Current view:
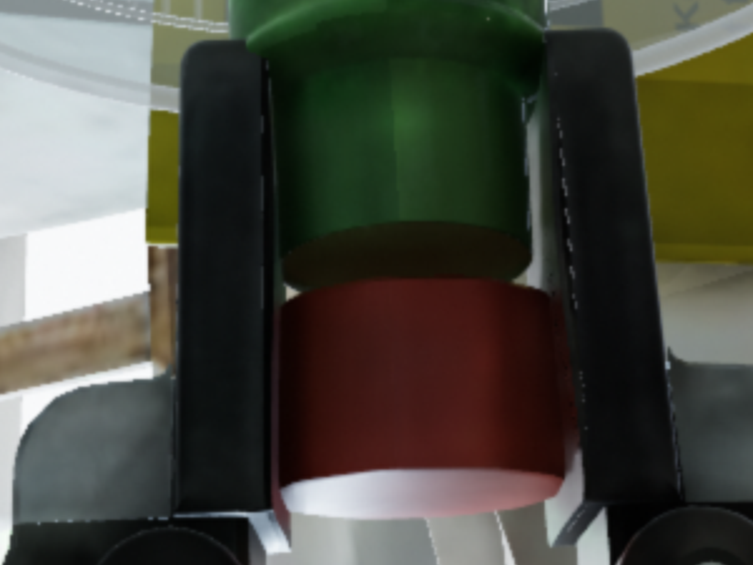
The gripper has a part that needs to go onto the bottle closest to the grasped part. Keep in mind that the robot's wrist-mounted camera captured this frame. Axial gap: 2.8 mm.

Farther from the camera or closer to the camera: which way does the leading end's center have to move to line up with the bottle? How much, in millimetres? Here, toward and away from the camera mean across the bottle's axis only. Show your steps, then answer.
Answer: Leading end at [411, 315], bottle at [403, 267]
Gap along the axis ≈ 2.8 mm
Pushed straight on, it lands at [409, 282]
Its miss has a component of 15.3 px farther from the camera
Scale that way ≈ 4.06 px/mm
Offset = 15.3 / 4.06 = 3.8 mm
Answer: Closer, 3.8 mm
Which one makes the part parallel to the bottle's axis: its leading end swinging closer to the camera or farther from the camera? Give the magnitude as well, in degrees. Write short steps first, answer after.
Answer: If it were straight, the part would be seen about 73° from end-on
It's seen about 74° from end-on
Its tail end leans 74 - 73 = 1° farther from the camera, so its leading end points closer to the camera
Answer: Farther, 1 deg
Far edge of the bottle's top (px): [405, 307]
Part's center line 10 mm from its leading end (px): [417, 440]
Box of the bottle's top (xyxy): [275, 221, 533, 307]
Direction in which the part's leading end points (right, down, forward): [-0.03, -0.94, 0.35]
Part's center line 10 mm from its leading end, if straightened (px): [418, 439]
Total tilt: 2 deg
